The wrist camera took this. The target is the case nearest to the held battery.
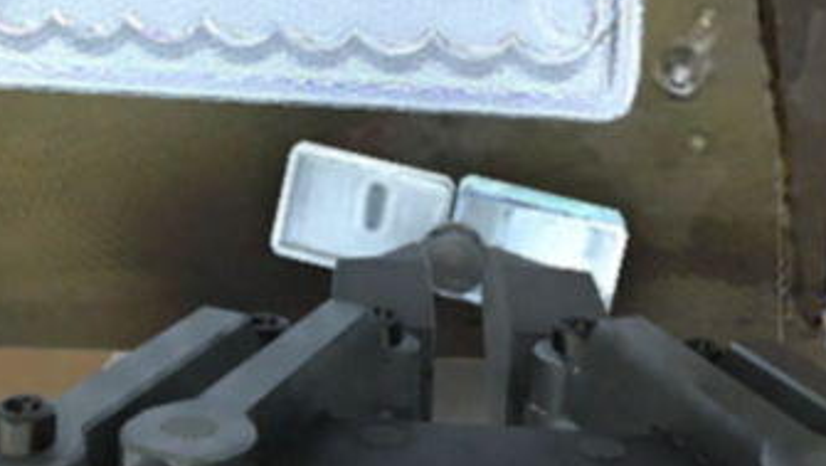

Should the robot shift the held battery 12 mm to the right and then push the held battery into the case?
No. Tilt the held battery's tail end 5° to the left, pivoting on its leading end. Then make that move, and guide it straight in.
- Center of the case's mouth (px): (531, 260)
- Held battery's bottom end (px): (452, 254)
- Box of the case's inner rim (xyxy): [444, 195, 619, 326]
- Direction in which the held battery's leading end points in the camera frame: [0.02, -0.08, 1.00]
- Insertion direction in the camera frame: [0.10, -0.07, 0.99]
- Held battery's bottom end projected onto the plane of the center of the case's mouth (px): (453, 247)
